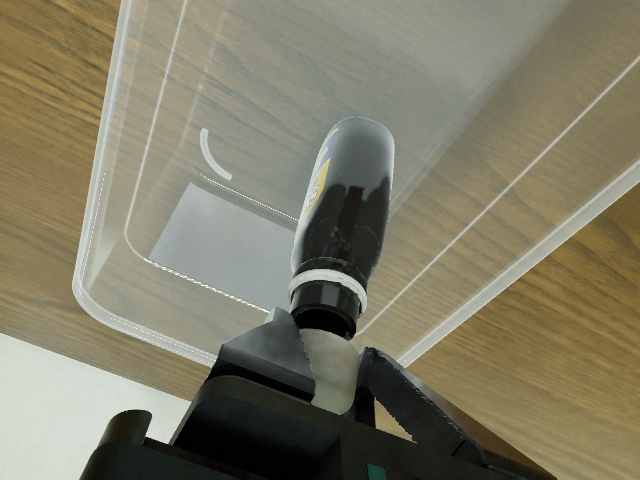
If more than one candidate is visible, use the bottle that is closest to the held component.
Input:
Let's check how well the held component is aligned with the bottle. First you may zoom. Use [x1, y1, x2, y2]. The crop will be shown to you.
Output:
[250, 260, 400, 410]
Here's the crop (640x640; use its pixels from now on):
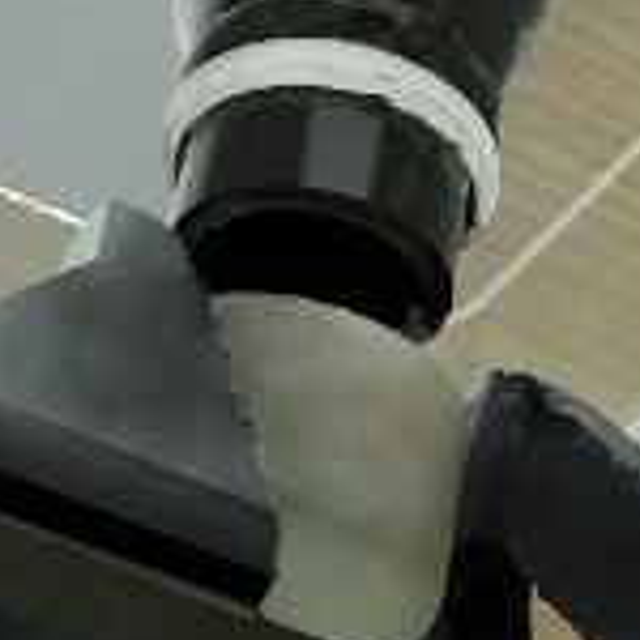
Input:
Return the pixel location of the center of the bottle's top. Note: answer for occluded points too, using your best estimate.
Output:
(306, 285)
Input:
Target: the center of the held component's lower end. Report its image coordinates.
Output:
(285, 404)
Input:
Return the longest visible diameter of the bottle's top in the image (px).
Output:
297
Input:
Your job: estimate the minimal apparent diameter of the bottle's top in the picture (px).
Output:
176
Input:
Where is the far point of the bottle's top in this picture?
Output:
(290, 369)
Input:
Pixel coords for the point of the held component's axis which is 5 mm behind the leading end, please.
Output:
(274, 458)
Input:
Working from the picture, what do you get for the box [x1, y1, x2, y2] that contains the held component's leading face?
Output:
[104, 289, 470, 507]
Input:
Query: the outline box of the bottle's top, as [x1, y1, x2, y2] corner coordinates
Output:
[160, 192, 451, 371]
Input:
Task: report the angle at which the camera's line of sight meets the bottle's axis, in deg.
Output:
54.0
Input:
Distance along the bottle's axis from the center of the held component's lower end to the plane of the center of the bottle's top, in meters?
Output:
0.0096 m
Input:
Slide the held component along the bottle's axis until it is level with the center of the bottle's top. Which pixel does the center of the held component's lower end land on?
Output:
(303, 306)
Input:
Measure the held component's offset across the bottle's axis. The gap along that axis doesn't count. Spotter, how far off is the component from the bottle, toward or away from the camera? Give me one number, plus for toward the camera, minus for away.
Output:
-2.9 mm
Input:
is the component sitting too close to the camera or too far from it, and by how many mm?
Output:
too far from the camera, 2.9 mm
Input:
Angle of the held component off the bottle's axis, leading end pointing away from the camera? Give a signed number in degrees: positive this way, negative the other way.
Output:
0.2
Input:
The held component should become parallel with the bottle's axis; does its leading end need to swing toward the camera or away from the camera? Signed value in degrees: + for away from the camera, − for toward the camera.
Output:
-0.2
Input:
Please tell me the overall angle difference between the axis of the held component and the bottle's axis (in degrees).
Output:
0.9
